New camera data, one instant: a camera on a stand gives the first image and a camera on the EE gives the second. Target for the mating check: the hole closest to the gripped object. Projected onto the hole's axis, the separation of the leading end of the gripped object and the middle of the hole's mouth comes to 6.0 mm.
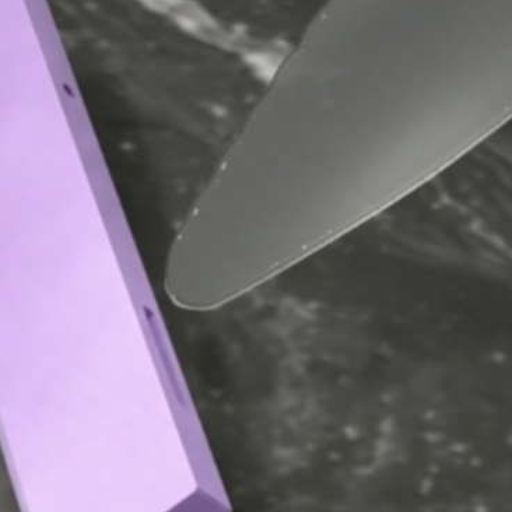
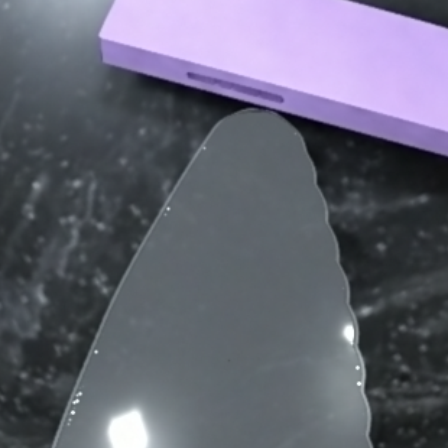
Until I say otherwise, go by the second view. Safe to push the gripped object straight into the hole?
Not yet. Swing the gripped object's rear end 7.6° to the left, pivoting on its leading end. Shift the gripped object 7.3 mm to the left and 4.1 mm further from the camera. Then slide it straight in.
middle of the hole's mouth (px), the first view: (164, 356)
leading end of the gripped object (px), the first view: (168, 295)
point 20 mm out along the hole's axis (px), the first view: (257, 288)
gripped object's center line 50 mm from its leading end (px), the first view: (386, 95)
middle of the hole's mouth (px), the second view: (234, 87)
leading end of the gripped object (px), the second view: (261, 108)
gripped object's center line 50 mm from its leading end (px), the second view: (233, 326)
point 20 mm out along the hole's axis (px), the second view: (211, 160)
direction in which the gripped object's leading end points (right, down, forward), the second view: [0.13, -0.83, 0.55]
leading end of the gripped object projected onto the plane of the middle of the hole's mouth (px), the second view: (268, 86)
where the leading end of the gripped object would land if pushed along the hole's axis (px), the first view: (140, 315)
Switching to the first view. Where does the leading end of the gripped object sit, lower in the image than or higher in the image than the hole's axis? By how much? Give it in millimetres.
higher, 8.0 mm
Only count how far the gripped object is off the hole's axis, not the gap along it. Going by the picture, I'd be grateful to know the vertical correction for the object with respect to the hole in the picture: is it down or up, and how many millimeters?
Down, 8.0 mm
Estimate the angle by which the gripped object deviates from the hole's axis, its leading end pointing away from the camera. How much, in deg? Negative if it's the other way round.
-5.0
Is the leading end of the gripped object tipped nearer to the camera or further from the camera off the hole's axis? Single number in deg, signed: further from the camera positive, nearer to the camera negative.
-5.0
